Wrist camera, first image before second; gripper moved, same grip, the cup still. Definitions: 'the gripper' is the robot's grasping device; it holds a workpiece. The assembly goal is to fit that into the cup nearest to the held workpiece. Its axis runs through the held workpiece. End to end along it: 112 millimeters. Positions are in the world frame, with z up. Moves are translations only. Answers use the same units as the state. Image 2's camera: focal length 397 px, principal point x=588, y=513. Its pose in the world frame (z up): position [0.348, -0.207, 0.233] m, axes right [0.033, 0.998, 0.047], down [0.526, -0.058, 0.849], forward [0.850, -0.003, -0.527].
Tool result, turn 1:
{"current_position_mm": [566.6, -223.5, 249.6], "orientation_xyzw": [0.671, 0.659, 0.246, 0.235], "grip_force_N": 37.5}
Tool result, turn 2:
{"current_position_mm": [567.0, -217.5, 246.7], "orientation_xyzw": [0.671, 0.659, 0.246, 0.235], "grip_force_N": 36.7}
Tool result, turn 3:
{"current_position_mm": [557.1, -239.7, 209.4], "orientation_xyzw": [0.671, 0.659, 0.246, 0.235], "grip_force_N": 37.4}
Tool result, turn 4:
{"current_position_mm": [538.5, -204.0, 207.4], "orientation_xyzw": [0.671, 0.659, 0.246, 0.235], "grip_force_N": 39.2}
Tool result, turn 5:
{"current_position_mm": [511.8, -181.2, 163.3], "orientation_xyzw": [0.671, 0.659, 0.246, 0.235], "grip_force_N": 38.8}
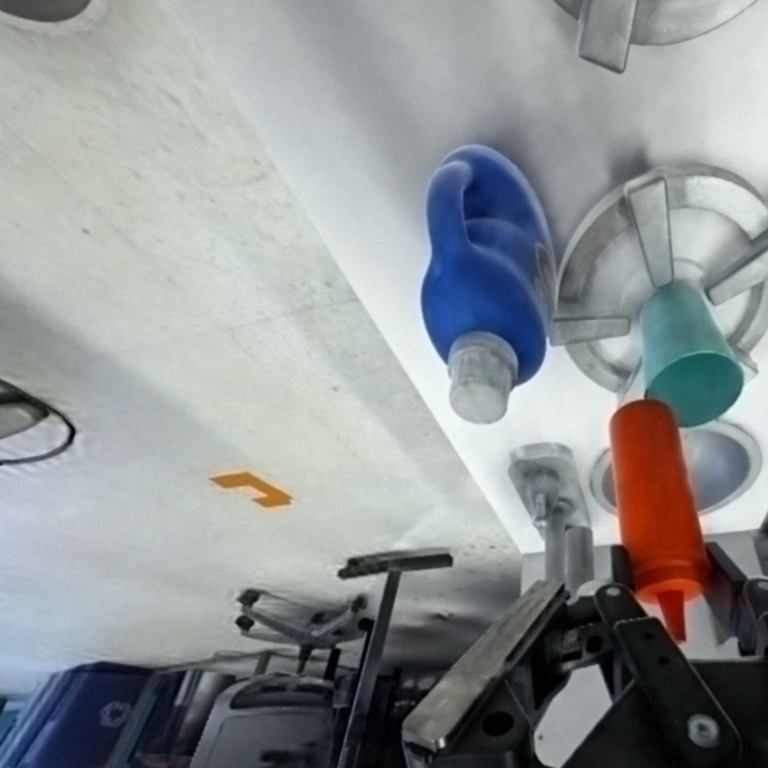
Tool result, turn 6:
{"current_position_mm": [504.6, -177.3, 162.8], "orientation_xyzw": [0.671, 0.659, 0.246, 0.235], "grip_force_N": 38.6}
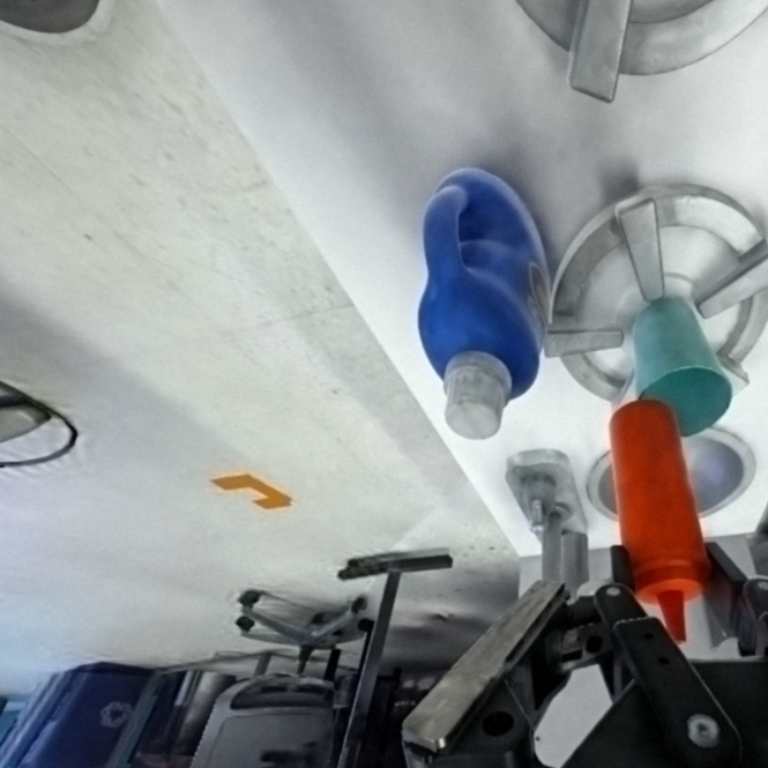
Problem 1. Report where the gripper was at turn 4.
[538.5, -204.0, 207.4]
